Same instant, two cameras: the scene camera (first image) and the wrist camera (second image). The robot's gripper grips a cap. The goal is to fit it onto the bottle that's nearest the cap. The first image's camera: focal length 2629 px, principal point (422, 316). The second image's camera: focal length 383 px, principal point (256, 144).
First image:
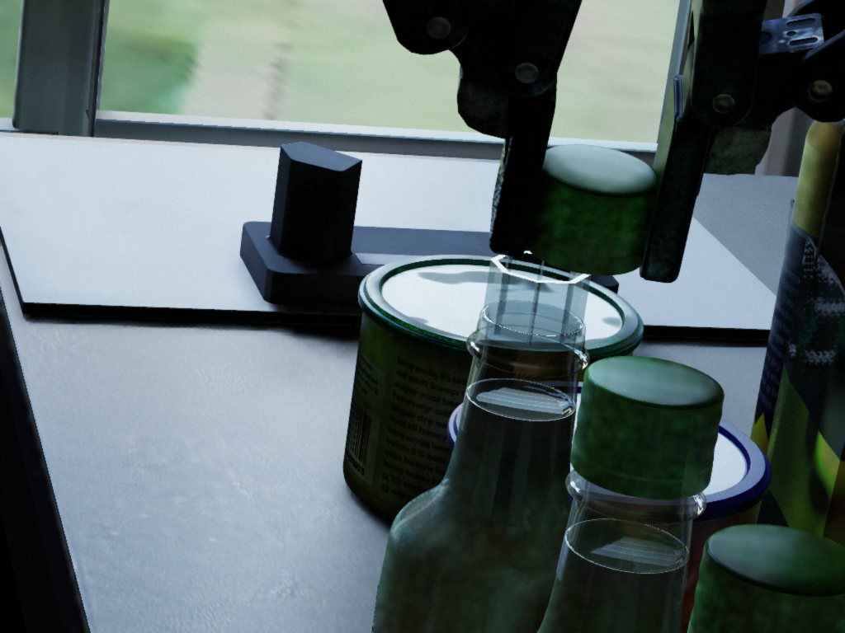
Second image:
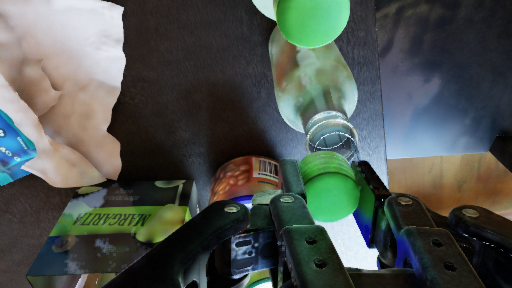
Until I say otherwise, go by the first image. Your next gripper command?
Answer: Tilt the cap's tail end 7° away from the camera, pivoting on its leading end. Shift the cap 8.0 mm left and 3.2 mm toward the camera. Then guide it straight on.

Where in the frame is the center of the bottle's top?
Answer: (541, 266)

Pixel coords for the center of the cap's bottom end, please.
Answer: (583, 247)

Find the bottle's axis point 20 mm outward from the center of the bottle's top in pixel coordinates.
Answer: (555, 173)

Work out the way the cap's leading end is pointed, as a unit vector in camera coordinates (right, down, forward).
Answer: [-0.15, 0.88, 0.45]

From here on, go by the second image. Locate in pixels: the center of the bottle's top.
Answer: (339, 164)

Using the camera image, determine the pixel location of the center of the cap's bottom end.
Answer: (322, 175)

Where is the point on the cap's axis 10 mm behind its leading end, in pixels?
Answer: (326, 188)

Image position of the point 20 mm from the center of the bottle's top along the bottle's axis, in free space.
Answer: (349, 194)

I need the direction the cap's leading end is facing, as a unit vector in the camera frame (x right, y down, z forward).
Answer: [0.00, -0.45, 0.89]

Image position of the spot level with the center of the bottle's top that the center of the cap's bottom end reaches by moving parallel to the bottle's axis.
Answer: (320, 169)

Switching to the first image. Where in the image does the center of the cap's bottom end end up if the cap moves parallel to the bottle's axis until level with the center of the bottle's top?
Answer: (580, 268)

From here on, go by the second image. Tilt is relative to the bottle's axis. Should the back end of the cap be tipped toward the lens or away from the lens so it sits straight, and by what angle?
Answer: Away from the lens, 7°

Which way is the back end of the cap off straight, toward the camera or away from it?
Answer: Toward the camera, by 7°.
